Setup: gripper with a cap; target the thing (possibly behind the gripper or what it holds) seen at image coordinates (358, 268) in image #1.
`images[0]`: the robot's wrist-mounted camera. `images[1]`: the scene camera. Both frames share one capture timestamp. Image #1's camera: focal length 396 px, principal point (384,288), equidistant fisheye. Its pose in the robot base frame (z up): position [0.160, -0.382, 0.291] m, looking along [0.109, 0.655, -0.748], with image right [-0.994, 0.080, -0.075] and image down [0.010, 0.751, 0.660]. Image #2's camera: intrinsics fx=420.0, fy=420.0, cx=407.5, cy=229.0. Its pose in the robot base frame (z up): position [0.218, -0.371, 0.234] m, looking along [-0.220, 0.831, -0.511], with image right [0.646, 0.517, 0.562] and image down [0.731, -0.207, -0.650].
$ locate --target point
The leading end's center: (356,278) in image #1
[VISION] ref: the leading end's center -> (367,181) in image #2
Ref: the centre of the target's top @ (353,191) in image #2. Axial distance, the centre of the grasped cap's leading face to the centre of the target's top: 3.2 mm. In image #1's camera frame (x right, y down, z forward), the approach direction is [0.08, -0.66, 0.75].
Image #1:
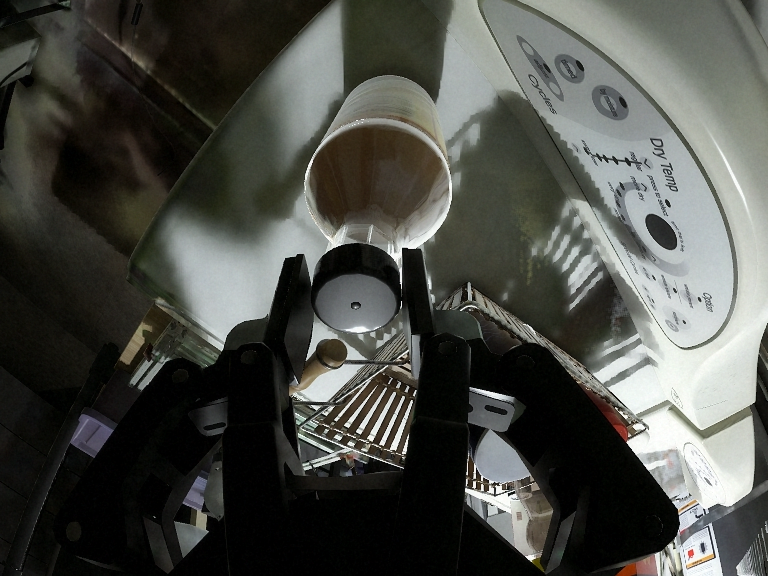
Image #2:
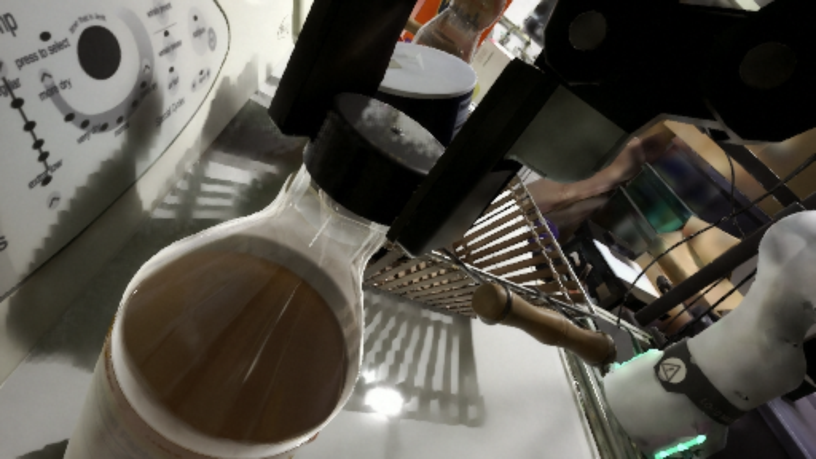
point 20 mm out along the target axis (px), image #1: (350,308)
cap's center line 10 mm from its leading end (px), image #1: (355,298)
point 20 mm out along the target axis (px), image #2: (404,120)
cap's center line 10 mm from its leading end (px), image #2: (389,145)
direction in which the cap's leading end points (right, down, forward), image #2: [-0.51, 0.71, 0.49]
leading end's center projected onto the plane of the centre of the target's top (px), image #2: (360,191)
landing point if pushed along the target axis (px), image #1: (358,272)
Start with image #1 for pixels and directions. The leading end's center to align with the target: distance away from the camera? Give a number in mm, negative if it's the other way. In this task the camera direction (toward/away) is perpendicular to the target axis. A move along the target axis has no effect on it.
-2.1
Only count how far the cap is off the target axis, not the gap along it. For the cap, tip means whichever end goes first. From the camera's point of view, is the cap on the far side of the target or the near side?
The far side
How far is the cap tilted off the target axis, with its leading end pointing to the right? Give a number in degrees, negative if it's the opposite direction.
-5
